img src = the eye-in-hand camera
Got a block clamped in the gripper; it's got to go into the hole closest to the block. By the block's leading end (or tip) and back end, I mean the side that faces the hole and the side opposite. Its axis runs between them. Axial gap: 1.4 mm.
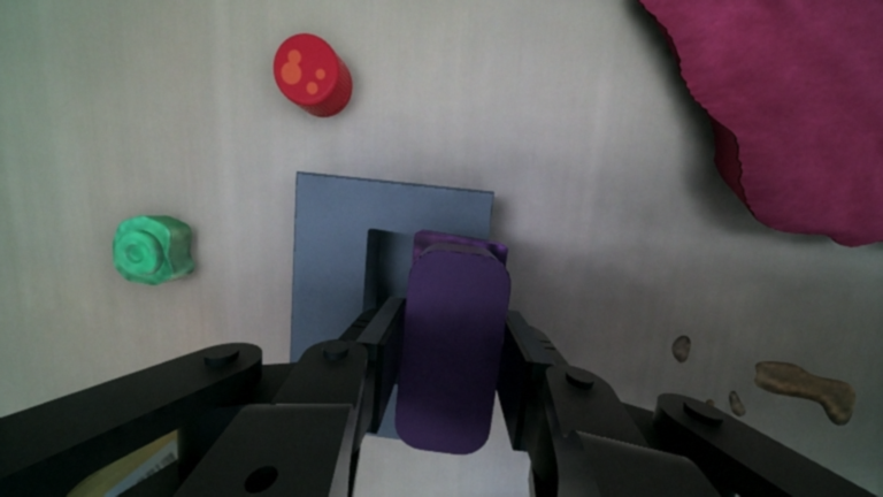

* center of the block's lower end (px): (450, 313)
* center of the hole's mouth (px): (401, 311)
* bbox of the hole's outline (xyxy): [357, 228, 448, 390]
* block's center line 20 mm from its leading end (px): (450, 335)
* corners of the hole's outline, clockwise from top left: (367, 228), (448, 237), (431, 390), (357, 380)
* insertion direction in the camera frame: [0.05, -0.13, 0.99]
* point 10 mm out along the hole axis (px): (395, 321)
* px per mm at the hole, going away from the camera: 2.3
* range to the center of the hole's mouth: 11.9 cm
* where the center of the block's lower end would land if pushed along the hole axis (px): (450, 312)
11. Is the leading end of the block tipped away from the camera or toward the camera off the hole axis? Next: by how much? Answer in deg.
1° away
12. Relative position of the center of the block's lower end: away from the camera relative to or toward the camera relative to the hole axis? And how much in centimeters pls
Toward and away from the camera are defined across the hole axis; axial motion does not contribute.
0.60 cm toward
